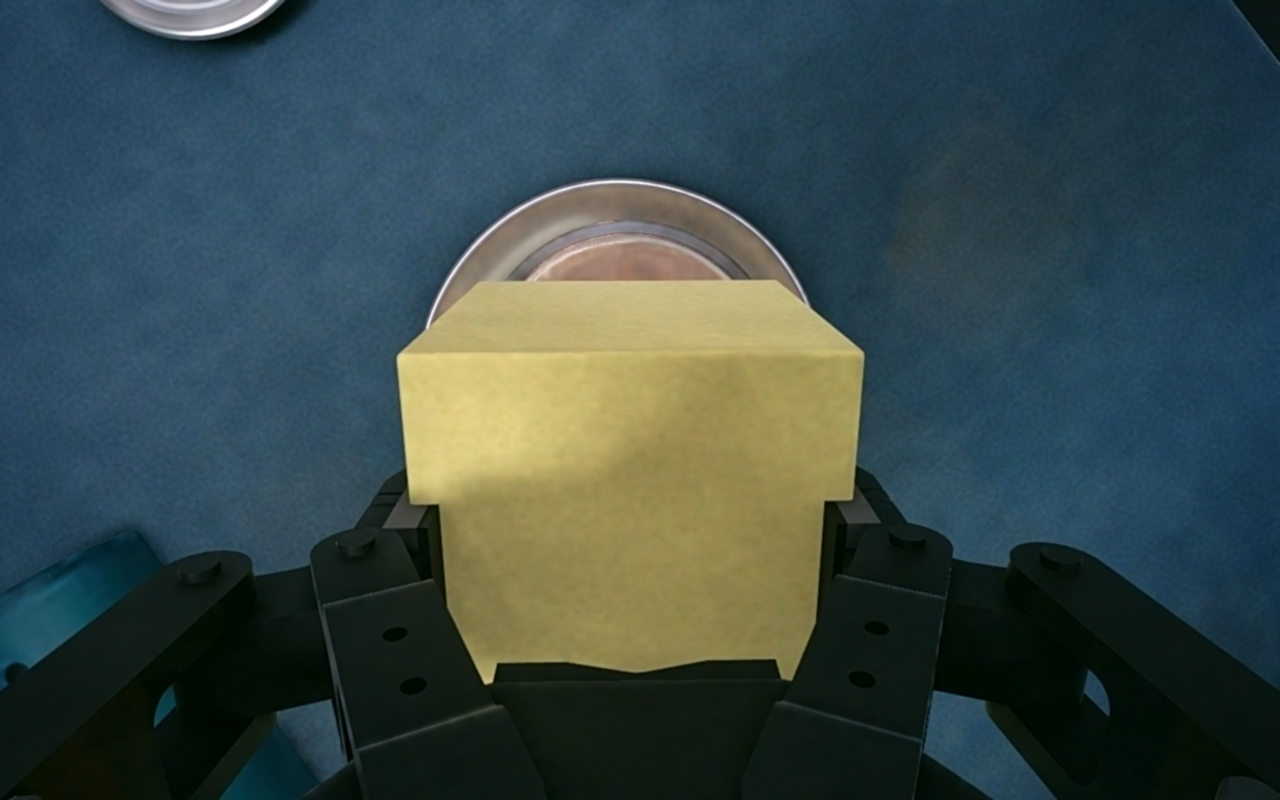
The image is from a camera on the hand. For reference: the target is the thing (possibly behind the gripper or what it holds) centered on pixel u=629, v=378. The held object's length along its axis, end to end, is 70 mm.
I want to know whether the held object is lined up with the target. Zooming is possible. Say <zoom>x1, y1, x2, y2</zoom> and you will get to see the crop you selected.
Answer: <zoom>300, 120, 910, 730</zoom>
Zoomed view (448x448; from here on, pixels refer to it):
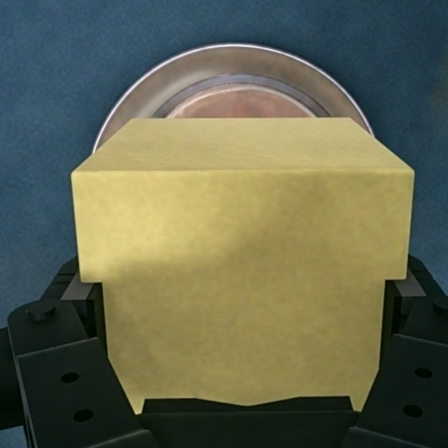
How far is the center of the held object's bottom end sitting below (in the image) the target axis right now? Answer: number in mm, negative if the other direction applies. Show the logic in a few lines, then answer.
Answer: Leading end at (241, 223), target at (241, 189)
Gap along the axis ≈ 16.4 mm
Pushed straight on, it lands at (241, 219)
Its miss has a component of 30.0 px toward the bottom of the picture
Scale that way ≈ 2.79 px/mm
Offset = 30.0 / 2.79 = 10.8 mm
=> 10.8
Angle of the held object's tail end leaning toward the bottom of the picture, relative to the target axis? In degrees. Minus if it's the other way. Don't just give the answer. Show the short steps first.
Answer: Leading end at (241, 223)
50 mm back along its center line: (243, 288)
If it were straight, that would be at (240, 240)
The difference has a component of 48.3 px toward the bottom of the picture
At about 4.01 px/mm, that's 48.3 / 4.01 = 12.0 mm
Its tail end leans asin(12.0 / 50) = 14° that way, so its leading end points toward the top of the picture
=> 14
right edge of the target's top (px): (358, 189)
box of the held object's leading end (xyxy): [130, 117, 351, 320]
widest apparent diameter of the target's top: 233 px
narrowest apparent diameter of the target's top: 229 px
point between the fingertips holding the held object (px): (243, 273)
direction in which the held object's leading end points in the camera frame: [-0.02, -0.29, 0.96]
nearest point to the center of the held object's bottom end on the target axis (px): (241, 191)
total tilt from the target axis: 14°
